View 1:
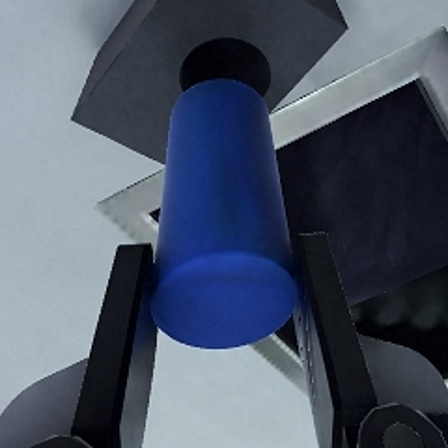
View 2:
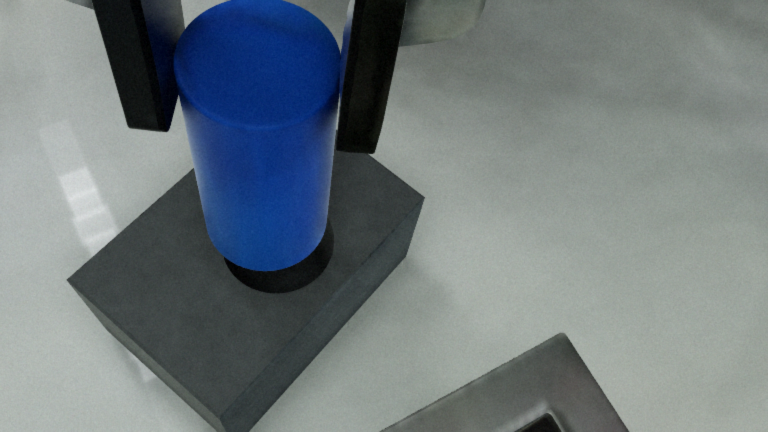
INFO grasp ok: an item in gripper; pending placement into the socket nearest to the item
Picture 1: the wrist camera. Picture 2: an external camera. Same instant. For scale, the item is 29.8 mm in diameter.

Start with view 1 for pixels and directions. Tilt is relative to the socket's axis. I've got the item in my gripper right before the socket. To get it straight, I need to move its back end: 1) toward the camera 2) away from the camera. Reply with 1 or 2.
2

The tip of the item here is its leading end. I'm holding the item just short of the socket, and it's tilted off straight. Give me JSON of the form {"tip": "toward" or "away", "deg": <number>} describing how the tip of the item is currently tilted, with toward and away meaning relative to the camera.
{"tip": "away", "deg": 2}

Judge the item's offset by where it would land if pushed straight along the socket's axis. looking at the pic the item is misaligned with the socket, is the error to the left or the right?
to the left

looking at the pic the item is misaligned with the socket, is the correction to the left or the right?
to the right

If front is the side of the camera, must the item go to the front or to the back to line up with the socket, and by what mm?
To the front, 2.4 mm.

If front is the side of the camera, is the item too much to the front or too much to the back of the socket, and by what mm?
Too much to the back, 2.4 mm.
